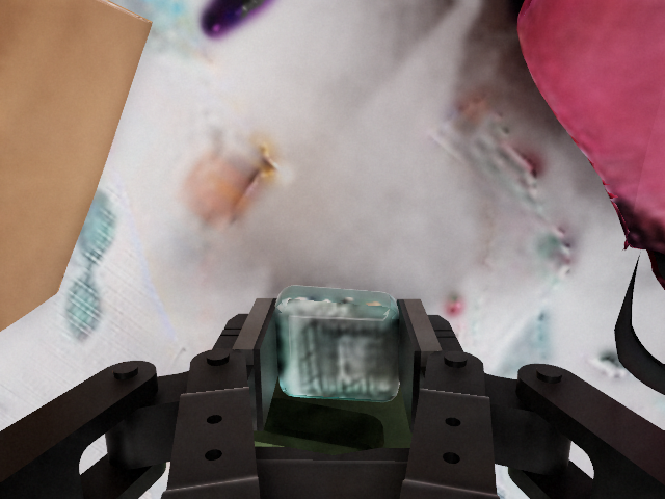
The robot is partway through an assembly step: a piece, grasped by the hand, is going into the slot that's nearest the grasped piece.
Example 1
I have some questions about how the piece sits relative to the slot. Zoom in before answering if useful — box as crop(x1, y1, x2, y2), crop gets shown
crop(200, 209, 490, 499)
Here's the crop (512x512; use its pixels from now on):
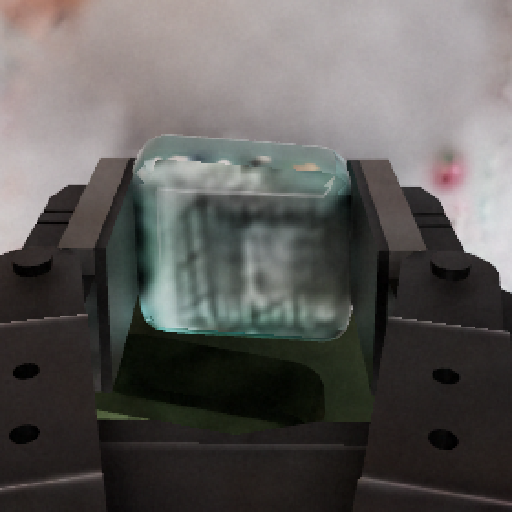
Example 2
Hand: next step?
Tilt the piece's back end 7 degrees right, pivoting on its leading end. Shift the piece 3.1 mm left and 8.0 mm toward the camera. Then slide it straight in.
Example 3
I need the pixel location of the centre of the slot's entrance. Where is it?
(214, 377)
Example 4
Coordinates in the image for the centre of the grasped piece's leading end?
(244, 321)
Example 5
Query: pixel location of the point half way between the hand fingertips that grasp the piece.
(243, 224)
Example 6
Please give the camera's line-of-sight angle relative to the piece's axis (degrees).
59 degrees
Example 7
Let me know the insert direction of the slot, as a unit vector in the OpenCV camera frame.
[-0.17, 0.95, 0.26]
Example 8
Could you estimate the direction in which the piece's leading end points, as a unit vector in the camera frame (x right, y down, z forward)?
[-0.06, 0.96, 0.26]
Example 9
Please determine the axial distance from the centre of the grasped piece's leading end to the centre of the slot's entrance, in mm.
6.8 mm
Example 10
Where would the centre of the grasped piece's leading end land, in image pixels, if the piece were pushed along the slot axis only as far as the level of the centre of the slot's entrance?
(237, 355)
